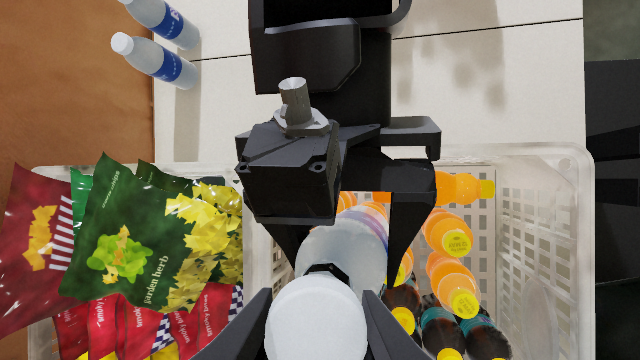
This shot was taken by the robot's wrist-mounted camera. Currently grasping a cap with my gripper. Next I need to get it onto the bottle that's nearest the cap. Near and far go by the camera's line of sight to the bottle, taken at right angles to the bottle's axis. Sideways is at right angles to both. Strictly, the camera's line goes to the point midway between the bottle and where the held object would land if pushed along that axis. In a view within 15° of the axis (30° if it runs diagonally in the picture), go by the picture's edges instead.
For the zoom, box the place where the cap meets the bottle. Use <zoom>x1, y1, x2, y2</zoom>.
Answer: <zoom>200, 140, 420, 360</zoom>
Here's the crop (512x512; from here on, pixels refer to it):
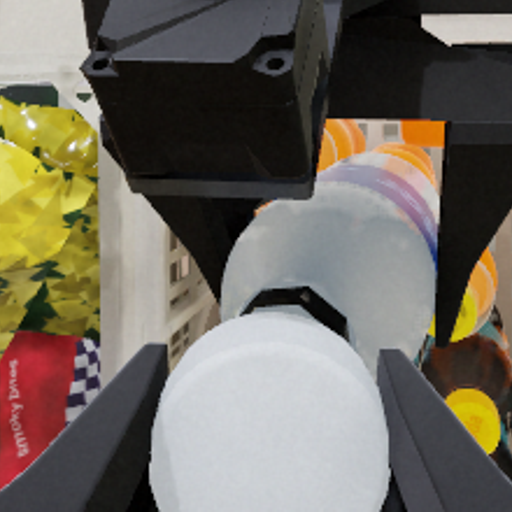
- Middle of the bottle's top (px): [284, 359]
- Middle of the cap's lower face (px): [271, 419]
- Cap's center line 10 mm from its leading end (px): [269, 457]
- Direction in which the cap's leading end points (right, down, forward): [0.01, -0.04, 1.00]
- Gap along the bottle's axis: 41 mm
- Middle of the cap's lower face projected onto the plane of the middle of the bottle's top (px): [320, 328]
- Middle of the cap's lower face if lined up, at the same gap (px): [221, 461]
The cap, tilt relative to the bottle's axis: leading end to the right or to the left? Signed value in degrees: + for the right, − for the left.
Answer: -12
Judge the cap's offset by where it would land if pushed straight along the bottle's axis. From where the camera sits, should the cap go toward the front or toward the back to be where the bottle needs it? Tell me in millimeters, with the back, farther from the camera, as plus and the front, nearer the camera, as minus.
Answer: +9 mm
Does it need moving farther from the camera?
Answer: Yes.
